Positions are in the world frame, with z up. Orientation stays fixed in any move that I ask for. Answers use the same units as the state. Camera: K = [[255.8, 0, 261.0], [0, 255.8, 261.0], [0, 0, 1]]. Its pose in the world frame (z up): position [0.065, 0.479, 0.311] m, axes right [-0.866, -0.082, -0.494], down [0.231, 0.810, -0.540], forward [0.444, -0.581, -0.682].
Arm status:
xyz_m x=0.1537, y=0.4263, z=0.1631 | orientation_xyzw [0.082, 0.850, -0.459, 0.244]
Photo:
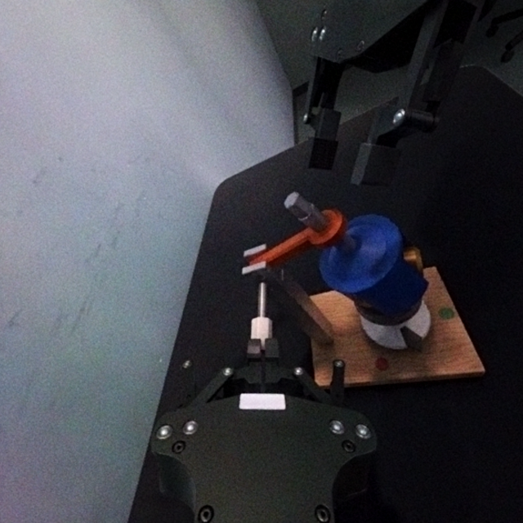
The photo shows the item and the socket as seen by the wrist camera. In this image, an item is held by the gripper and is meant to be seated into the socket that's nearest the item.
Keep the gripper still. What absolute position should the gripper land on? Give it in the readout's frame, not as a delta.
x=0.1537, y=0.4263, z=0.1631
